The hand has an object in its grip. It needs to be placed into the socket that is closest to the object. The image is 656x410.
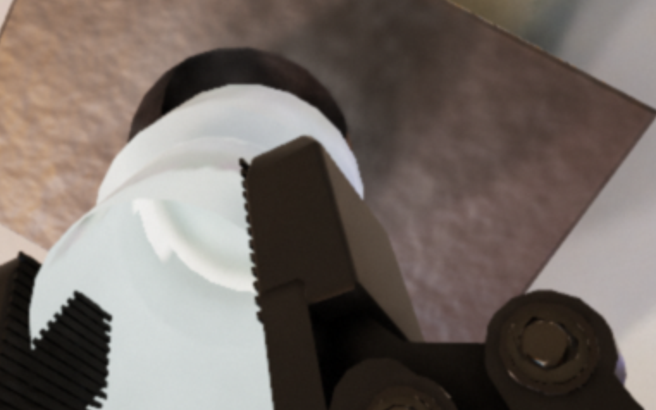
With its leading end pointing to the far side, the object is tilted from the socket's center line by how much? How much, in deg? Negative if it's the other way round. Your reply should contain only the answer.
0.8

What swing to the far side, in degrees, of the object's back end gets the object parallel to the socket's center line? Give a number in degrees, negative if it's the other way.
0.8

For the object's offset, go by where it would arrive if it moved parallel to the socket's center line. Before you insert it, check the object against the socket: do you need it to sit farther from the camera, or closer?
Closer
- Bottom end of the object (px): [248, 195]
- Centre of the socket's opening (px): [236, 162]
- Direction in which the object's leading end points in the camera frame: [0.25, -0.17, 0.95]
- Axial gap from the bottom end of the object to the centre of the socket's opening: 4.8 mm
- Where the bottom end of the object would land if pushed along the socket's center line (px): [251, 185]
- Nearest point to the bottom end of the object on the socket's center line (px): [232, 172]
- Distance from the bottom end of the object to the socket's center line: 4.7 mm
